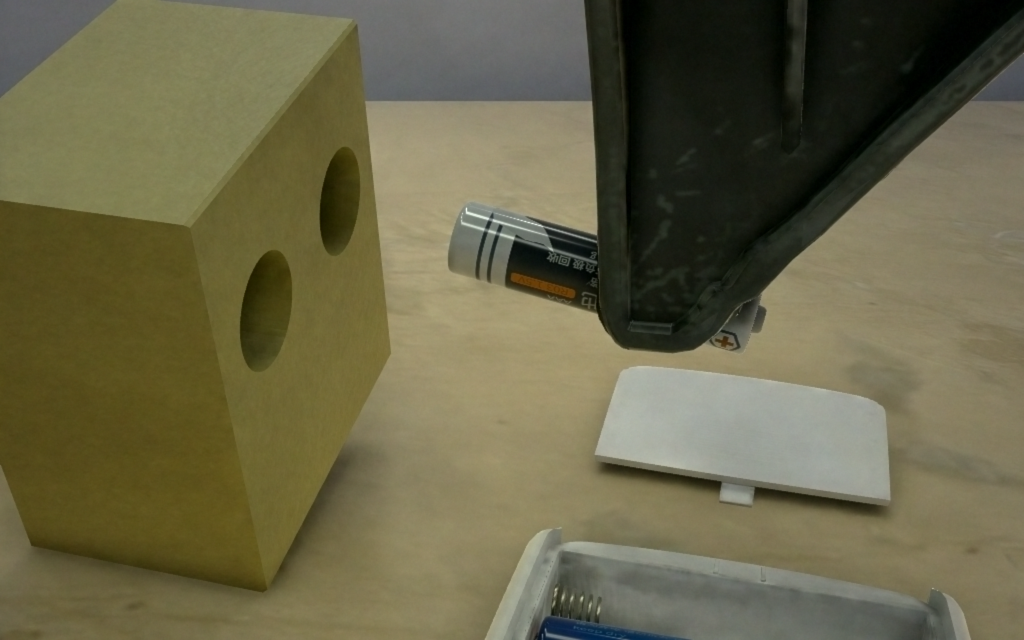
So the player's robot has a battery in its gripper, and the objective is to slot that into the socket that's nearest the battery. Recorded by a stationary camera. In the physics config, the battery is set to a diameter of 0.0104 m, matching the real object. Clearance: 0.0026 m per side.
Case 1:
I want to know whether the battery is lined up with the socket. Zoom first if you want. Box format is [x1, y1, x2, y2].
[160, 0, 600, 440]
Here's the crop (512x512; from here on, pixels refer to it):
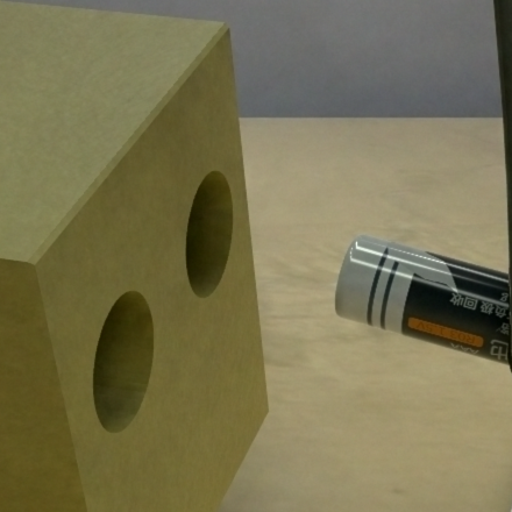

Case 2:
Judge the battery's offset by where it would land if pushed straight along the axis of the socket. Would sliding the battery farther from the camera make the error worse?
Yes

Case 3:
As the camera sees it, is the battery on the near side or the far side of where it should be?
the far side

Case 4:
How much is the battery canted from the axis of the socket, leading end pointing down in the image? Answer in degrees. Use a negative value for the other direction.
-8

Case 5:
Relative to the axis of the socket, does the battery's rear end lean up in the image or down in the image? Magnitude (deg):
down, 8°

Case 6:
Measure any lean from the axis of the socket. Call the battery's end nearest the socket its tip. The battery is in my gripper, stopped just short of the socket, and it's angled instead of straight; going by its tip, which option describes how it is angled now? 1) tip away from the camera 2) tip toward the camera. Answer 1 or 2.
2

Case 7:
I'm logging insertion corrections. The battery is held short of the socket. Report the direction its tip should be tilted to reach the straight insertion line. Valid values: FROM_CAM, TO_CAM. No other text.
FROM_CAM

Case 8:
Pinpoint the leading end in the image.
(346, 274)

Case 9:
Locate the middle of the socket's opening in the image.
(210, 234)

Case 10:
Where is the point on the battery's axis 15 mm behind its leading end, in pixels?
(466, 307)

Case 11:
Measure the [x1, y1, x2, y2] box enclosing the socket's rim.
[185, 170, 233, 297]

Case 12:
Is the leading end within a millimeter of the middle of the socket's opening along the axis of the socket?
no

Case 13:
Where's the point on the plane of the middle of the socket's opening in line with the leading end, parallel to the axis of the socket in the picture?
(211, 256)
